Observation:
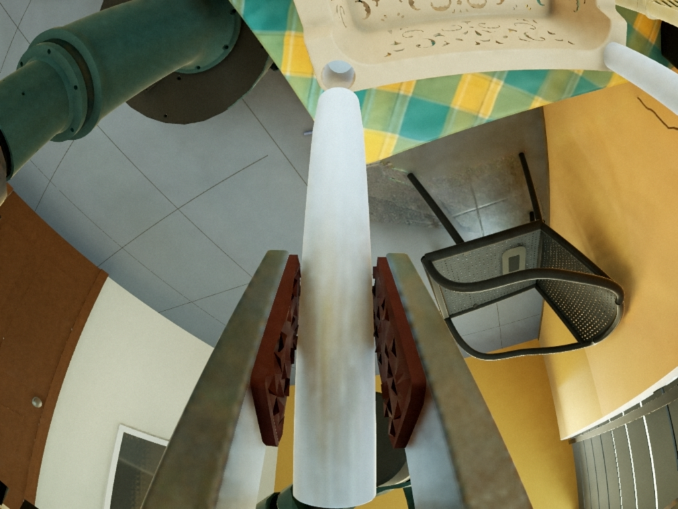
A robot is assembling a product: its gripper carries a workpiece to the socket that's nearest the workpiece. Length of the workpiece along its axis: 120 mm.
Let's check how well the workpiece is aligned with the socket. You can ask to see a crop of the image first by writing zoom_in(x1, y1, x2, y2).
zoom_in(250, 40, 440, 230)
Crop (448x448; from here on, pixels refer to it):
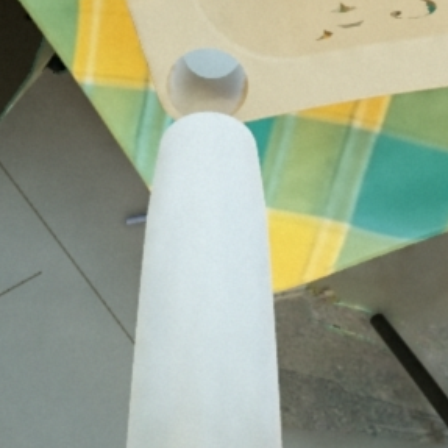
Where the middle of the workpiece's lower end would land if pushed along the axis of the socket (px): (215, 87)
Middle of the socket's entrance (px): (207, 86)

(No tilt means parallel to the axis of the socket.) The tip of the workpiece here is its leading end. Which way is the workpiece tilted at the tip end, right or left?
Left
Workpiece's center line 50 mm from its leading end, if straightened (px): (187, 326)
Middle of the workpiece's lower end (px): (207, 149)
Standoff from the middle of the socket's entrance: 35.6 mm

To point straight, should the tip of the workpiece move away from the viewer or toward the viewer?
away

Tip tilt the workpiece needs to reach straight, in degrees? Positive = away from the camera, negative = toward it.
+15°
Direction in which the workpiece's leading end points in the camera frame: [0.01, -0.90, 0.43]
